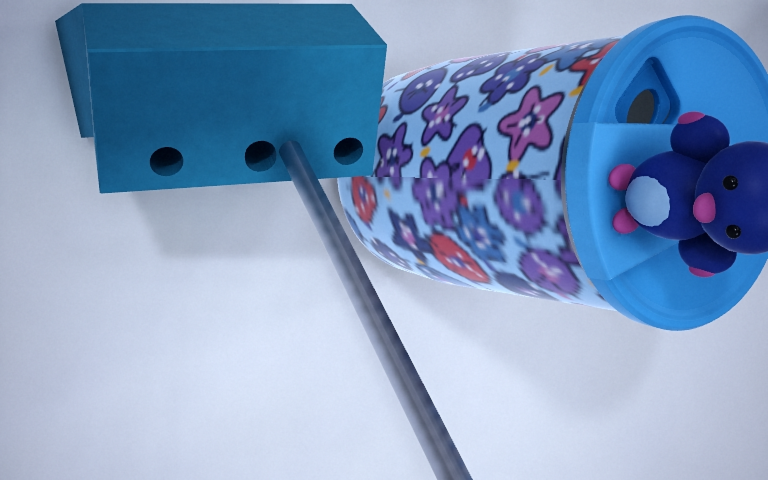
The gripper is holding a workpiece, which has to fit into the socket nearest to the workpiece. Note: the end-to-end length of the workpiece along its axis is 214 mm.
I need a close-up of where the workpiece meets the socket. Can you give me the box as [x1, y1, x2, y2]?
[230, 90, 360, 220]
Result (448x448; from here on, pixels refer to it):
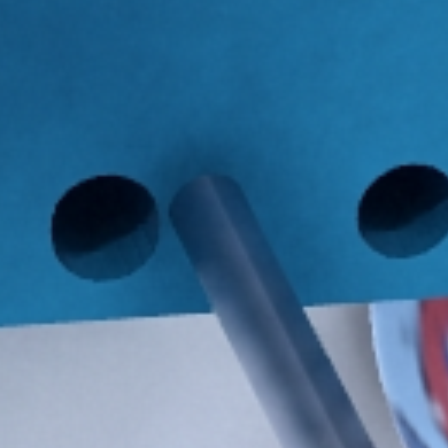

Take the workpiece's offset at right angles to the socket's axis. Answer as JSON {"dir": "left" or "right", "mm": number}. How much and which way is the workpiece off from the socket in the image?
{"dir": "right", "mm": 7.8}

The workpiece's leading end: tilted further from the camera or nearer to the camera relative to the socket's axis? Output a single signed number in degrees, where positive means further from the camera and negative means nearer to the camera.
-8.9

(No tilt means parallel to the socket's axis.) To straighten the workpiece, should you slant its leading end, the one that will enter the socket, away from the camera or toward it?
away

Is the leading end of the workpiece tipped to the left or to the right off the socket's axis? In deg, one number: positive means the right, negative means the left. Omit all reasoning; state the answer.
-1.3
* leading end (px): (205, 204)
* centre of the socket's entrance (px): (105, 228)
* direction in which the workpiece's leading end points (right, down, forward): [-0.38, -0.64, 0.67]
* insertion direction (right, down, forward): [-0.32, -0.55, 0.77]
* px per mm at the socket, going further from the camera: 11.3
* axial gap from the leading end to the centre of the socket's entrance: 0.0031 m
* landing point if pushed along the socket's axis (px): (196, 185)
